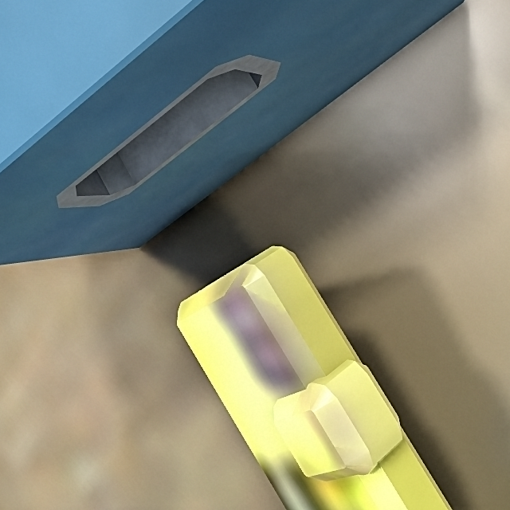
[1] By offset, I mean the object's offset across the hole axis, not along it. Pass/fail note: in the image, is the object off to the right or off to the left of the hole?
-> Off to the left

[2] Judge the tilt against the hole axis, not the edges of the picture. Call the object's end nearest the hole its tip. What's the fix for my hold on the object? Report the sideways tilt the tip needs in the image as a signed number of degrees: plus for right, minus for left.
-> 1.5°

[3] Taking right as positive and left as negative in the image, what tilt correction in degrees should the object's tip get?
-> 1.5°

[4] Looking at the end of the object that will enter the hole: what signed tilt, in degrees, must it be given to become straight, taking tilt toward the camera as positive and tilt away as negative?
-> -10.5°

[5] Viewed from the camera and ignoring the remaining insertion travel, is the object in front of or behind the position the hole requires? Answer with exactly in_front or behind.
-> behind

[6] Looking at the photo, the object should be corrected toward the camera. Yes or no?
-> Yes
